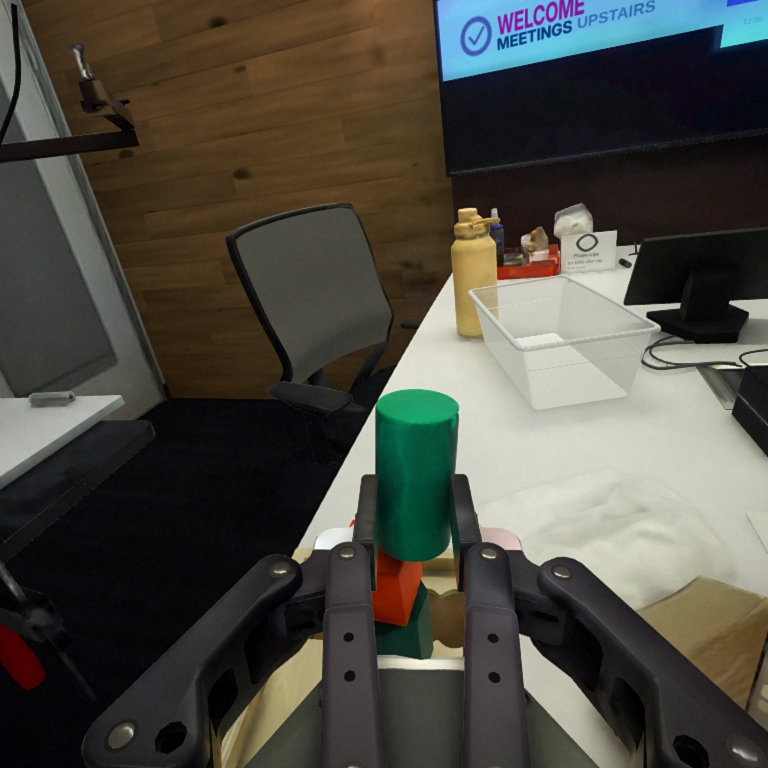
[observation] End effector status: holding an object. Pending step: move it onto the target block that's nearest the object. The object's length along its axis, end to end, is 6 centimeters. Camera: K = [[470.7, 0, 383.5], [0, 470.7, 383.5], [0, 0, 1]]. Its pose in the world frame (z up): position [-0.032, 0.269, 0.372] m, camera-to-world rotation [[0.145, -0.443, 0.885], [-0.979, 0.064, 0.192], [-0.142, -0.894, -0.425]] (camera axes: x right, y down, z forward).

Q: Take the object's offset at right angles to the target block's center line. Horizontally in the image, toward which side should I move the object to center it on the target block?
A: The left.
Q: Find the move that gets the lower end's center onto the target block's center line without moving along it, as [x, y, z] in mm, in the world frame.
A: [-1.2, 17.0, 0.0]
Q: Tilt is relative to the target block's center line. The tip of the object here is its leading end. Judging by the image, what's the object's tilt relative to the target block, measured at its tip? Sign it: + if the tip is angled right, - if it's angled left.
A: -9°
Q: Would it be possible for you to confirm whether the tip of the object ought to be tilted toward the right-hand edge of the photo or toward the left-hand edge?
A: It ought to be tilted toward the right-hand edge.
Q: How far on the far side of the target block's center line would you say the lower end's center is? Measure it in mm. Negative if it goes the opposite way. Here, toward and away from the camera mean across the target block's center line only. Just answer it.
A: -3.2
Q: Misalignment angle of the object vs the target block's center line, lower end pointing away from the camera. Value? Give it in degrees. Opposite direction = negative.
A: -2
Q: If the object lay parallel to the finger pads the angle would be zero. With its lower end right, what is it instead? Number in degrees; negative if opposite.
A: -2
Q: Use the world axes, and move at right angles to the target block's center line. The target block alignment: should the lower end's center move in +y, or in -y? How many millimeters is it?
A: +y, 17.0 mm
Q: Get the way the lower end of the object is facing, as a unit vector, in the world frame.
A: [-0.07, 0.14, -0.99]
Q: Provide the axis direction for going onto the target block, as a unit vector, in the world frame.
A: [0.00, 0.00, -1.00]
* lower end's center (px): x=412, y=536
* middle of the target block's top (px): x=373, y=544
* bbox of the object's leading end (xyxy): [375, 512, 450, 563]
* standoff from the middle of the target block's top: 3.5 mm
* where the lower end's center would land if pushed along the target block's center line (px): x=413, y=542
